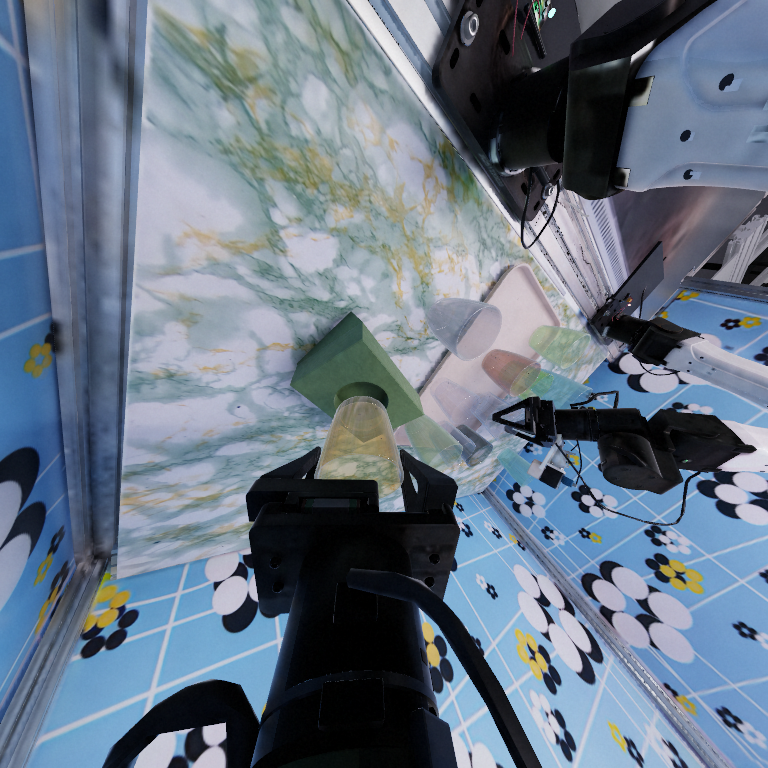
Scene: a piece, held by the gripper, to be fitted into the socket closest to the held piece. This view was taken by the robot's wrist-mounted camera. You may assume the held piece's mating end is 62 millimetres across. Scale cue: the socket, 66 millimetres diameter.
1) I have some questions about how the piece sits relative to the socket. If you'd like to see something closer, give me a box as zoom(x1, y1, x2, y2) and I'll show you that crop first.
zoom(240, 310, 430, 500)
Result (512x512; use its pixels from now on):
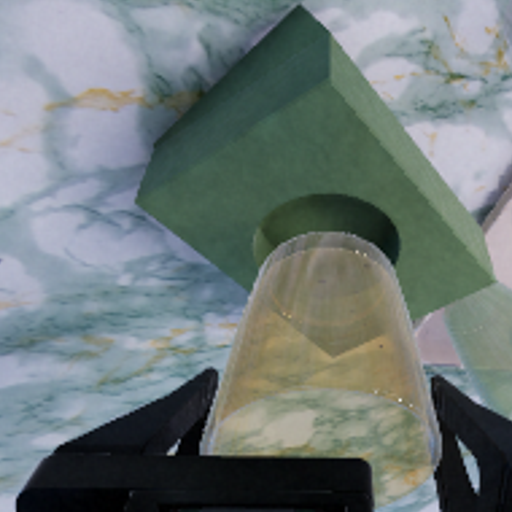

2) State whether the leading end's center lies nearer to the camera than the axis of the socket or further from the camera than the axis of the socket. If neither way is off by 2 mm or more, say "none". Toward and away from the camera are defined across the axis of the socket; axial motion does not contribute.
Nearer

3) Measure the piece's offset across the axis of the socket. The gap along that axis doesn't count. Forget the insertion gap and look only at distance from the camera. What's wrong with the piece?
Too close to the camera.

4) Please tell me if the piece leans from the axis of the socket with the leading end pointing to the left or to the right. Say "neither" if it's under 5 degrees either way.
neither
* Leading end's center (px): [327, 279]
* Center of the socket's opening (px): [327, 249]
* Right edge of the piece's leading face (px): [393, 279]
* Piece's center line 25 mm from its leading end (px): [326, 326]
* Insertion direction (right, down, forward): [-0.07, -0.64, 0.76]
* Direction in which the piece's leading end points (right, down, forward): [-0.07, -0.60, 0.80]
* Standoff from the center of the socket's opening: 24.2 mm
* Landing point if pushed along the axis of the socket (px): [327, 239]
